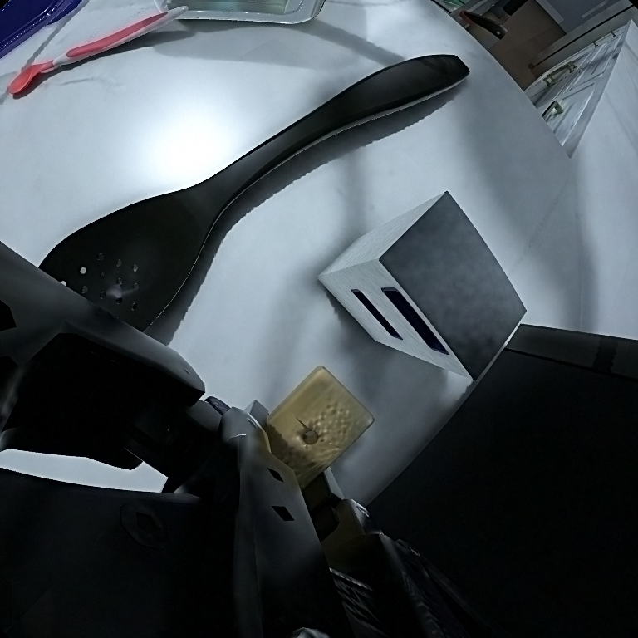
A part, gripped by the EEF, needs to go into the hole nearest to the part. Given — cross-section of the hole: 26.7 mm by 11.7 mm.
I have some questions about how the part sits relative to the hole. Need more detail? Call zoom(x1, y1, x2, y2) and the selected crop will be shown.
zoom(200, 210, 470, 480)
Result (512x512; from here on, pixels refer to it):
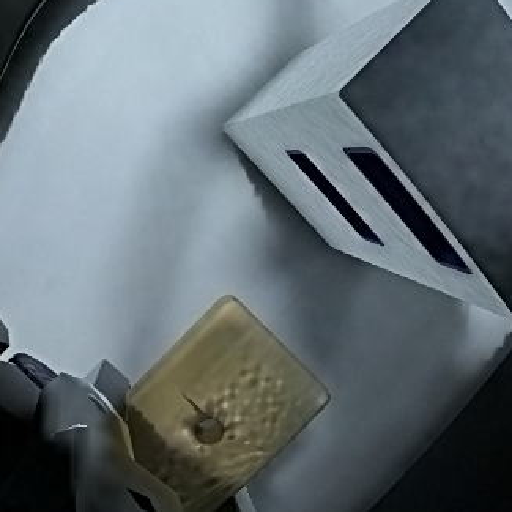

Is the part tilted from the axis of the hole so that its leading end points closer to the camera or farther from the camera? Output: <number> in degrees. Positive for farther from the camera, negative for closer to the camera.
1

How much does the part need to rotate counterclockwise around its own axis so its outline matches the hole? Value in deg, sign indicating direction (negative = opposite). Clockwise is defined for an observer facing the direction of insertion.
-9

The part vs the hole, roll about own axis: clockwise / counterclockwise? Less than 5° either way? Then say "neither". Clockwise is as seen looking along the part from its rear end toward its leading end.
counterclockwise

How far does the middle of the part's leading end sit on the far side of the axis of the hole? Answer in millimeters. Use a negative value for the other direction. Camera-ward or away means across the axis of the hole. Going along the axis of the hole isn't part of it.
4.9

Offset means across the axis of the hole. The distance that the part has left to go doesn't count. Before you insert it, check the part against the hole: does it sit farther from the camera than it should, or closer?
Farther
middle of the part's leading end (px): (281, 342)
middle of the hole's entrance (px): (408, 211)
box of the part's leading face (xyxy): [228, 289, 337, 395]
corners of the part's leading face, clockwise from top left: (228, 289), (322, 381), (337, 395), (233, 295)
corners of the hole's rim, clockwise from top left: (345, 153), (375, 152), (469, 270), (434, 259)
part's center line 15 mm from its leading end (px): (219, 403)
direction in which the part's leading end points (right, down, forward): [0.71, -0.70, 0.09]
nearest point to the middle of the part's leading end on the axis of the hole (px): (282, 343)
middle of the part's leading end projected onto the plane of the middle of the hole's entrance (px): (402, 216)
